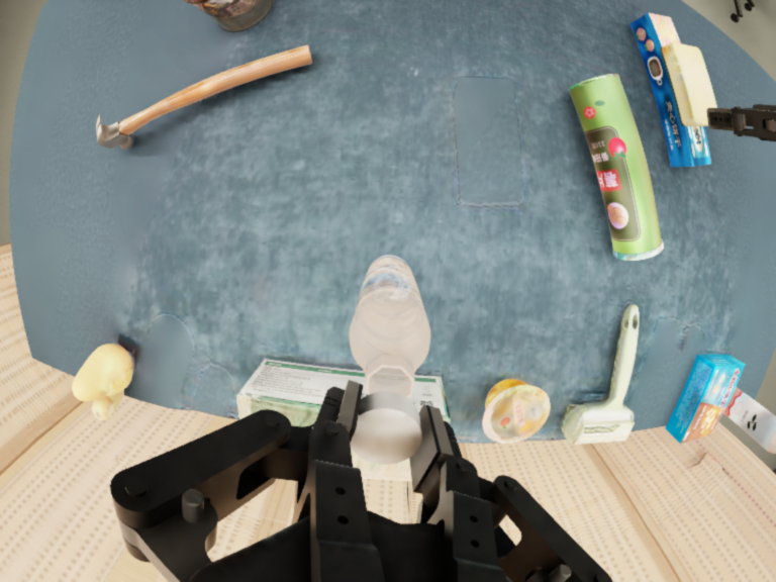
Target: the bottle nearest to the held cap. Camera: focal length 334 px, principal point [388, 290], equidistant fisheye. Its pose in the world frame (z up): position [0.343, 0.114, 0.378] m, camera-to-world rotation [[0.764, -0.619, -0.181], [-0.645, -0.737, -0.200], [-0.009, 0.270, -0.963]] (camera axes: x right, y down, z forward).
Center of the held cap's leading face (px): [385, 420]
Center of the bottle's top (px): [389, 386]
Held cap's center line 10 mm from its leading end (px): [384, 433]
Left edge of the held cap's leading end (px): [351, 419]
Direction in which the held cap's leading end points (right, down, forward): [0.01, -0.24, 0.97]
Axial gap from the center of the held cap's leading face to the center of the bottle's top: 20.9 mm
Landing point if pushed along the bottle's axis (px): [386, 394]
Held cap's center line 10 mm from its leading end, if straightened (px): [384, 434]

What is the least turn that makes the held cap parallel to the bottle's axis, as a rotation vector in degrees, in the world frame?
[1, -1, 0]

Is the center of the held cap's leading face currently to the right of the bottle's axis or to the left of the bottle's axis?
Left

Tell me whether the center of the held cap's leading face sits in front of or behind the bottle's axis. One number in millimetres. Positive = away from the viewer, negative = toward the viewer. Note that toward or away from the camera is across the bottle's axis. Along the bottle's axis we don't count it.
+5.1

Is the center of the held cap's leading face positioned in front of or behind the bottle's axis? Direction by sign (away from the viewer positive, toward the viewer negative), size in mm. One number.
+5.1

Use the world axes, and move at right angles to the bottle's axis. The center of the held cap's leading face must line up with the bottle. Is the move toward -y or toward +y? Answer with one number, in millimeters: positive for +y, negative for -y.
+2.6

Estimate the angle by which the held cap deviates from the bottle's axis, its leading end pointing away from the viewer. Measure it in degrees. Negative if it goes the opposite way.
+2

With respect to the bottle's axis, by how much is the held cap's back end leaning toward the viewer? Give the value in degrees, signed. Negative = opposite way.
+2

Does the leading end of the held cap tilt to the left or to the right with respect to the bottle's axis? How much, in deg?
0 degrees
